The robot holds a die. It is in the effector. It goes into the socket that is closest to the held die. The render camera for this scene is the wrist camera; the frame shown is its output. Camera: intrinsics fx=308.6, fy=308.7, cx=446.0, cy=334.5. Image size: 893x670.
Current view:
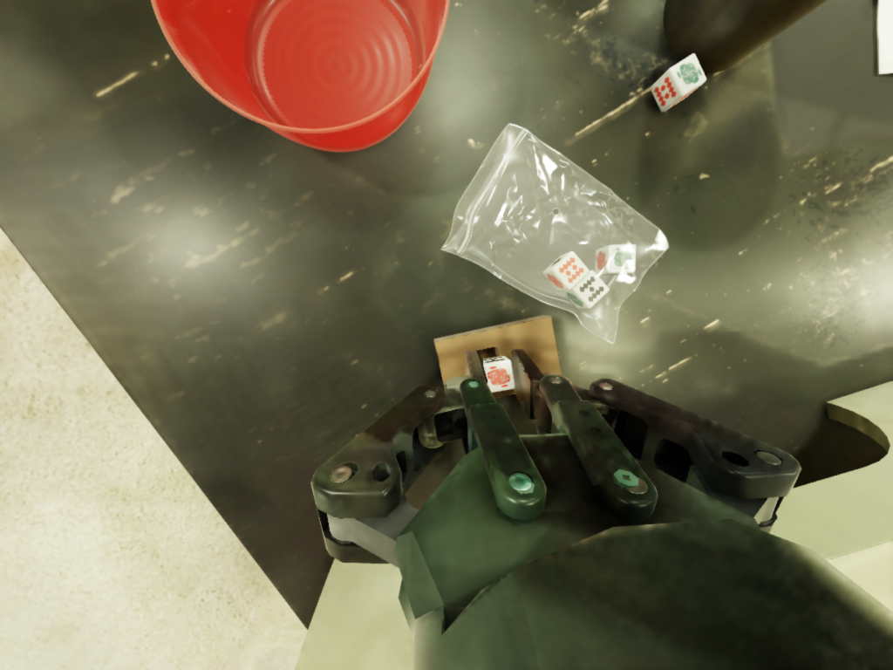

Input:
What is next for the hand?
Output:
Twist the die 3° counterclockwise, as seen from its back end. Shift the die 4.6 mm left and 4.0 mm toward the top of the picture. Then guide it straight in.
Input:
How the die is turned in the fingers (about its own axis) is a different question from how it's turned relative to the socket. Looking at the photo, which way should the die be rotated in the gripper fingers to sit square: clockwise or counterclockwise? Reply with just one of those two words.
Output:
clockwise
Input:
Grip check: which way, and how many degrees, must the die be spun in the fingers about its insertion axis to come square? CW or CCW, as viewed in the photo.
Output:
CW 8°
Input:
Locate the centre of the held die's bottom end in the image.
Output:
[493, 370]
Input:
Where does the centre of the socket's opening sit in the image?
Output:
[485, 363]
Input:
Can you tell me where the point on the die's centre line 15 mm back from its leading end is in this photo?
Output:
[498, 376]
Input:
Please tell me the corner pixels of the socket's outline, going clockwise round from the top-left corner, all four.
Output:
[467, 352], [497, 346], [502, 375], [473, 381]
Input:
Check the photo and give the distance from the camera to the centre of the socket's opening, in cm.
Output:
18.0 cm
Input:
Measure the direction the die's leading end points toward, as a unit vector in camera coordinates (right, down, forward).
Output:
[-0.04, -0.08, 1.00]
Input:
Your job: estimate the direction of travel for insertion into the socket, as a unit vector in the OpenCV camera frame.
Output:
[-0.04, -0.11, 0.99]
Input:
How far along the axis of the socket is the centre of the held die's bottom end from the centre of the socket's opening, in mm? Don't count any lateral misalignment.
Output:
Unclear when looking along the axis: about 0 to 10 mm. A look from the side would help.
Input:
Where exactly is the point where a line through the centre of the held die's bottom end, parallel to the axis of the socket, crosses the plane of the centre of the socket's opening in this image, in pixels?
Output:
[493, 370]
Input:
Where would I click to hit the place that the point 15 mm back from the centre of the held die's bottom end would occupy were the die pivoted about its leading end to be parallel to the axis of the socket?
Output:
[499, 377]
